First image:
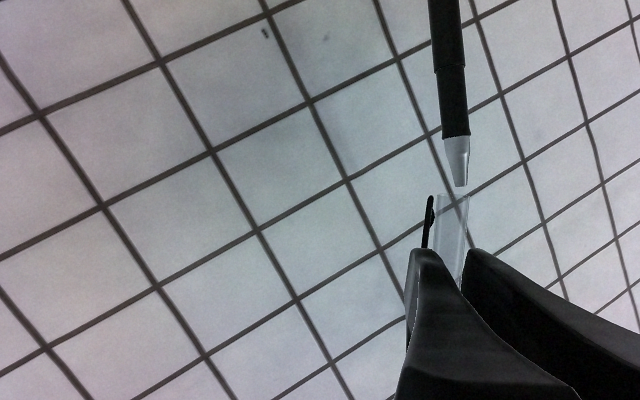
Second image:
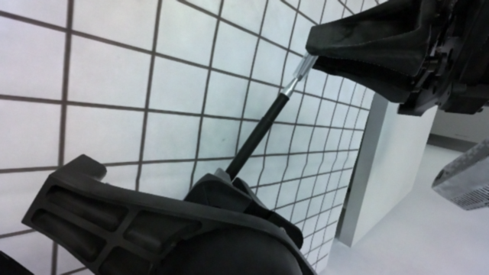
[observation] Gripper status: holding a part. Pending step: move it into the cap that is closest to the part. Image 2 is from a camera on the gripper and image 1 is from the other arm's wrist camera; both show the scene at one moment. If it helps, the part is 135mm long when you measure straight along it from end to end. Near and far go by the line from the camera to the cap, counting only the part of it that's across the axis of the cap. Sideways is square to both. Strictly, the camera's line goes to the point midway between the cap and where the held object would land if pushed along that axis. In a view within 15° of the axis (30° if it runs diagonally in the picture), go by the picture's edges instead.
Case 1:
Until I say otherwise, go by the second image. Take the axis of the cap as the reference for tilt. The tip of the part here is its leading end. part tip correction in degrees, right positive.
-5
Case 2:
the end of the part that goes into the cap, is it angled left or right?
right
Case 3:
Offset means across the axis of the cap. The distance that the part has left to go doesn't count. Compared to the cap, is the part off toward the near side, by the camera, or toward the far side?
Toward the near side, 2 mm.
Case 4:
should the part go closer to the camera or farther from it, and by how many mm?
farther from the camera, 2 mm
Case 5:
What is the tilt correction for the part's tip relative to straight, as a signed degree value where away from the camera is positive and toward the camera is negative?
+11°
